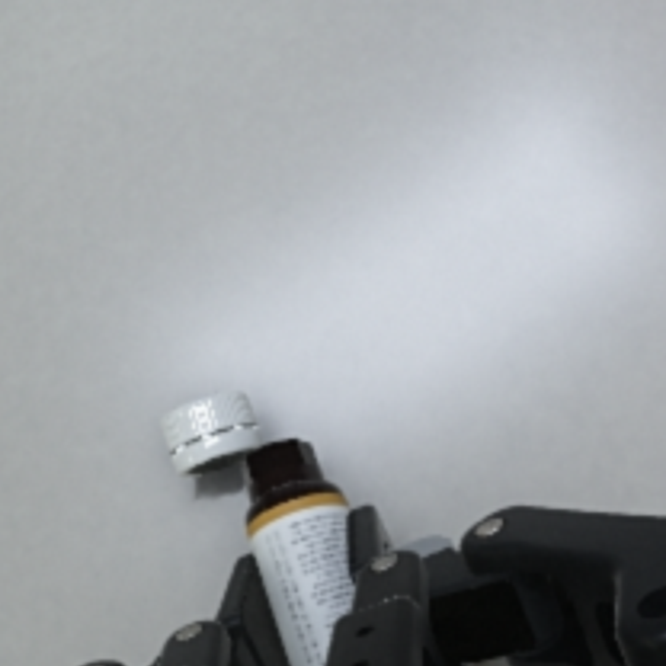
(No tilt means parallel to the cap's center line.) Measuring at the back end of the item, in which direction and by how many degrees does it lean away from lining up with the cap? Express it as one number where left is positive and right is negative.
+1.6°
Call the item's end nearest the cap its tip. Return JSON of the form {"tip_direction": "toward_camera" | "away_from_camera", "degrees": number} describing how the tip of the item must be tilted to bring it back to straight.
{"tip_direction": "toward_camera", "degrees": 16.6}
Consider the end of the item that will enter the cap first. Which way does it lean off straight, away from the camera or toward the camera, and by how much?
Away from the camera, 16.6°
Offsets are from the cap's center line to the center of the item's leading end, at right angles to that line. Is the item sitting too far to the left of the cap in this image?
No
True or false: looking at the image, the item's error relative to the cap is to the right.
True
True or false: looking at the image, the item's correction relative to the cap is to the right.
False
